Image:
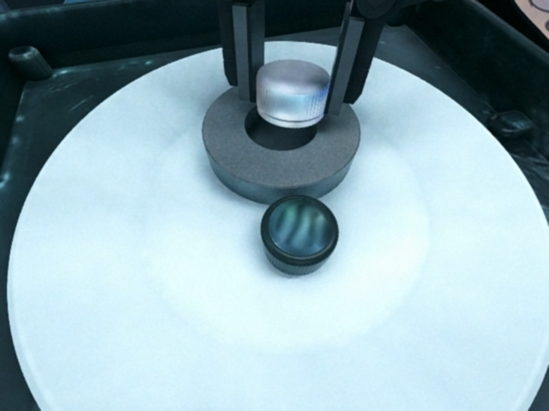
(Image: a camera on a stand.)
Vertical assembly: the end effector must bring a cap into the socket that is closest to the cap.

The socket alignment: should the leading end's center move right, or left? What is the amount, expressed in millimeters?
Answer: left, 4 mm

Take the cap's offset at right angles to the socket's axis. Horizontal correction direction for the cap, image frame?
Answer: left

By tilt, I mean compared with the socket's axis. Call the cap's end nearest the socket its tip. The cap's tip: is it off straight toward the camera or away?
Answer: Toward, by 10°.

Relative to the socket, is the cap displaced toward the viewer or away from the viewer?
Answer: Away from the viewer
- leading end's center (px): [290, 109]
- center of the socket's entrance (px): [281, 123]
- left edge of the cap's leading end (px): [257, 106]
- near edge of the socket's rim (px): [279, 150]
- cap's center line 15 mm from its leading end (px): [293, 78]
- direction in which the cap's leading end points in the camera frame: [-0.05, 0.65, 0.76]
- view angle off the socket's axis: 48 degrees
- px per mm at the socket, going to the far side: 1.4
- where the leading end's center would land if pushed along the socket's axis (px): [290, 114]
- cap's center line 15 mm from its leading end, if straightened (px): [292, 81]
